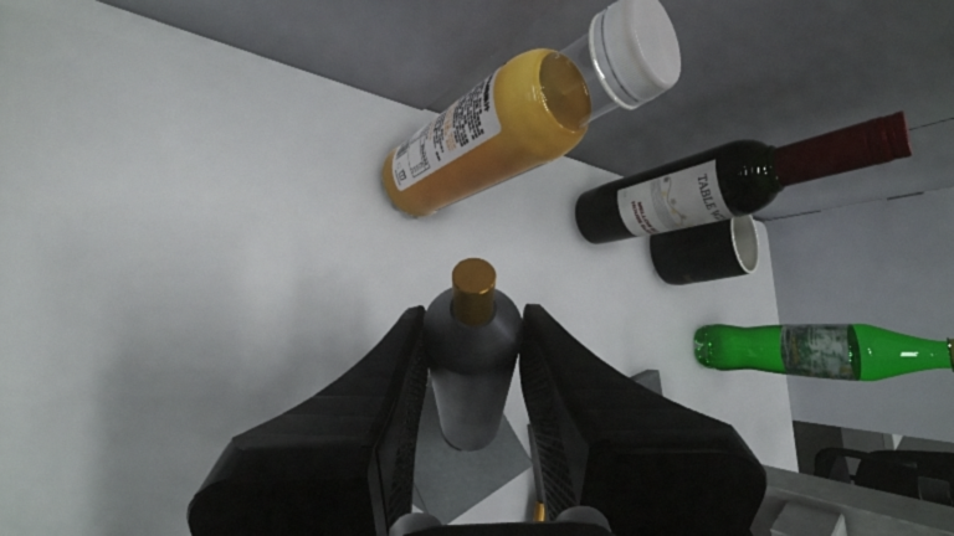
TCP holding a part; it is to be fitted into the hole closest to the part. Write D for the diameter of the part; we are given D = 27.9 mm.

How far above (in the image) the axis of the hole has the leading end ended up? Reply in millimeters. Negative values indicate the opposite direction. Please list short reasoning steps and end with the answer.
Leading end at x=470, y=420, hole at x=465, y=422
Gap along the axis ≈ 35.3 mm
Pushed straight in, it lands at x=467, y=426
Its miss has a component of 4.0 px toward the bottom of the picture
Scale that way ≈ 1.91 px/mm
Offset = 4.0 / 1.91 = 2.1 mm
Final answer: -2.1

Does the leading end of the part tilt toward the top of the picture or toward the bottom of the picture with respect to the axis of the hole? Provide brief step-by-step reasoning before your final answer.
Leading end at x=470, y=420
50 mm back along its center line: x=471, y=385
If it were straight, that would be at x=475, y=406
The difference has a component of 21.1 px toward the top of the picture
At about 2.8 px/mm, that's 21.1 / 2.8 = 7.5 mm
Its tail end leans asin(7.5 / 50) = 9° that way, so its leading end points toward the bottom of the picture
Final answer: down

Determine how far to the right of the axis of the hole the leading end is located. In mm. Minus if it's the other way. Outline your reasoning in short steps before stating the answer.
Leading end at x=470, y=420, hole at x=465, y=422
Gap along the axis ≈ 35.3 mm
Pushed straight in, it lands at x=467, y=426
Its miss has a component of 2.7 px to the right
Scale that way ≈ 1.79 px/mm
Offset = 2.7 / 1.79 = 1.5 mm
Final answer: 1.5
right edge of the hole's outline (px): x=490, y=422
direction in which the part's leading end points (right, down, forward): [-0.02, 0.58, 0.82]
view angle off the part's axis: 14°
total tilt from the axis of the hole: 9°
